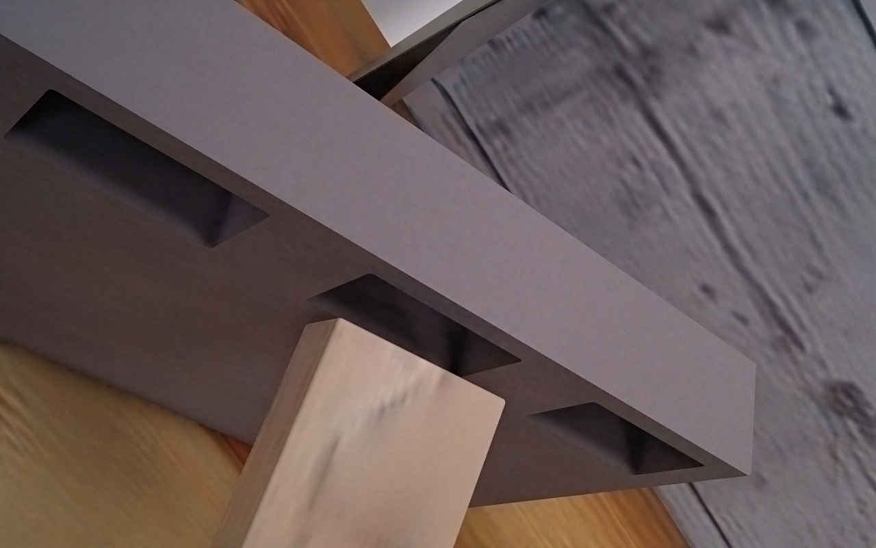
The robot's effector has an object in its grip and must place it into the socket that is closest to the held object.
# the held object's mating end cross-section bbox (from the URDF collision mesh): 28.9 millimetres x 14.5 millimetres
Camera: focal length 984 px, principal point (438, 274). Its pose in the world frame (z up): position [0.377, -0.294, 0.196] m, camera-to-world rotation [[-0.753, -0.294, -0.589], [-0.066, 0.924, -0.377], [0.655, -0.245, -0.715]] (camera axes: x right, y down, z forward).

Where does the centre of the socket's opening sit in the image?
(415, 330)
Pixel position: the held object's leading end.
(406, 360)
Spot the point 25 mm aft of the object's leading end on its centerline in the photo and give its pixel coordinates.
(341, 522)
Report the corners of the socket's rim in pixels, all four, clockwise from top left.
(305, 299), (370, 272), (523, 360), (453, 379)
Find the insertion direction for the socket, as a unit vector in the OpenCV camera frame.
[0.19, -0.86, 0.47]
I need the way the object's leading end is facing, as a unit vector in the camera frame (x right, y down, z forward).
[0.36, -0.89, 0.29]
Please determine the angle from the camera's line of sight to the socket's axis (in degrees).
65 degrees
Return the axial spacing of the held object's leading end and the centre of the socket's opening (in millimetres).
6.0 mm
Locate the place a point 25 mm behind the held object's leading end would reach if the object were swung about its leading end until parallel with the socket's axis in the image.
(368, 526)
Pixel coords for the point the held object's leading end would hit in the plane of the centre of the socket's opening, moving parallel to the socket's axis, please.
(414, 325)
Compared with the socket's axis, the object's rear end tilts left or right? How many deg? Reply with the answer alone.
Left, 9 degrees
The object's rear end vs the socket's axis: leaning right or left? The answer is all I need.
Left
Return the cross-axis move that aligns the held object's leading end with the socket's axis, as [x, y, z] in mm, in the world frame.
[-1.4, 0.2, -1.3]
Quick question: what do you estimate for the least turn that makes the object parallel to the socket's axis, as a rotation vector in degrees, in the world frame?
[14, -2, 1]
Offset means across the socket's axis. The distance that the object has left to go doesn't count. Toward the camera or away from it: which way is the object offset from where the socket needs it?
Toward
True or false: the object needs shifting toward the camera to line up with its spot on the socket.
False
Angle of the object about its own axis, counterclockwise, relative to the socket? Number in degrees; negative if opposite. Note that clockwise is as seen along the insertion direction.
10
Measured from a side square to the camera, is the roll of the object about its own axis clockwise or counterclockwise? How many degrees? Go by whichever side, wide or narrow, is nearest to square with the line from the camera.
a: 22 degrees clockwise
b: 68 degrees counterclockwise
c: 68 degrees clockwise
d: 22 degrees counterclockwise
a
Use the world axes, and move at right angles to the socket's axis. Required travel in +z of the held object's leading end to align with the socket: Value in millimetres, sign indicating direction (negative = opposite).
-1.3
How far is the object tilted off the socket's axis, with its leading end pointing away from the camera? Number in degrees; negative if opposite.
-11
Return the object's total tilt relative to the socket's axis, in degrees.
14 degrees
